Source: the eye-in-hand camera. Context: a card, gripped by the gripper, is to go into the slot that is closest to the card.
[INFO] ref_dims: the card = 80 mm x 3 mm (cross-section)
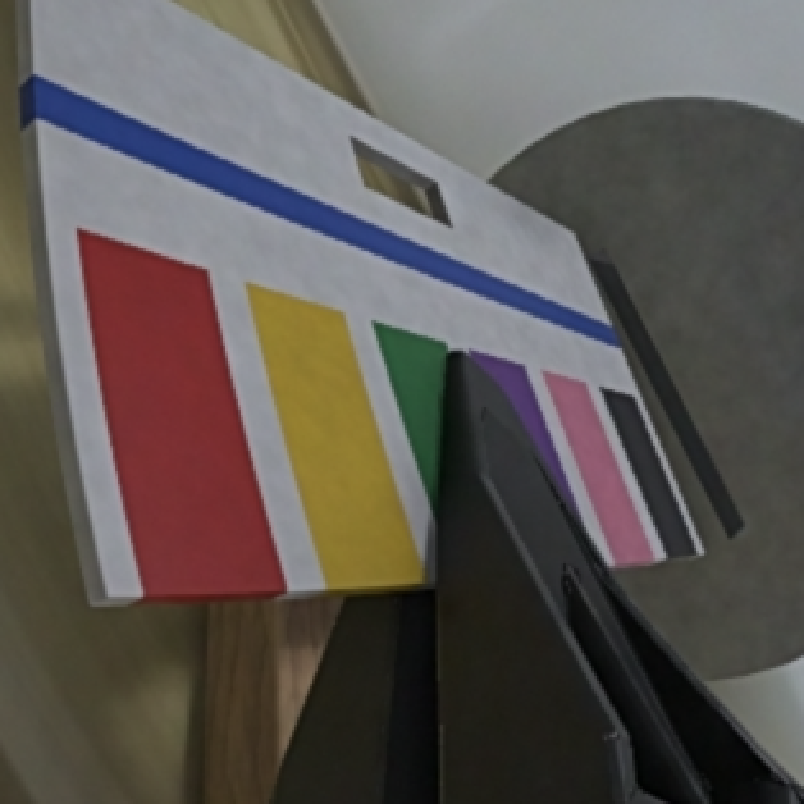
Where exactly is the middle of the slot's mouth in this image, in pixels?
(666, 392)
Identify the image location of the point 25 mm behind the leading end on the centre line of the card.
(582, 374)
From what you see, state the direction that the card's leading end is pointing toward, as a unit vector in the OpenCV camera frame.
[0.42, 0.24, 0.88]
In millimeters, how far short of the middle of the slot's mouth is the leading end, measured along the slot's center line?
Unclear at this size: probably 26 to 53 mm. A closer look would help.
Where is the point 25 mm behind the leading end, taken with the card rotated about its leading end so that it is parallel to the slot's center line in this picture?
(593, 393)
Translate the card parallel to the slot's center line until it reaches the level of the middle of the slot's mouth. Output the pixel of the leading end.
(672, 383)
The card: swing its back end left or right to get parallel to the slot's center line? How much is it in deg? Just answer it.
6° right
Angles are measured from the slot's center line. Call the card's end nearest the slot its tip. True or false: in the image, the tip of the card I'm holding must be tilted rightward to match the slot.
False
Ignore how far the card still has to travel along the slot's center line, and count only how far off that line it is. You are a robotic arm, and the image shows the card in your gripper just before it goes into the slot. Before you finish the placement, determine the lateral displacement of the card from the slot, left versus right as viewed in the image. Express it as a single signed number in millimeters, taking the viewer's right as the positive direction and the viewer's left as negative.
+1.5 mm
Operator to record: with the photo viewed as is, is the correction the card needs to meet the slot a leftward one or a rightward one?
Leftward
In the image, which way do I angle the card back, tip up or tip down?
Tip up
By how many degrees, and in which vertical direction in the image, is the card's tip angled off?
8° down
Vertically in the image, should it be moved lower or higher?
Lower
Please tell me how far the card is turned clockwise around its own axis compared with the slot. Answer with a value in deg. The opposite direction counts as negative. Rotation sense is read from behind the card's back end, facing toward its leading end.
1
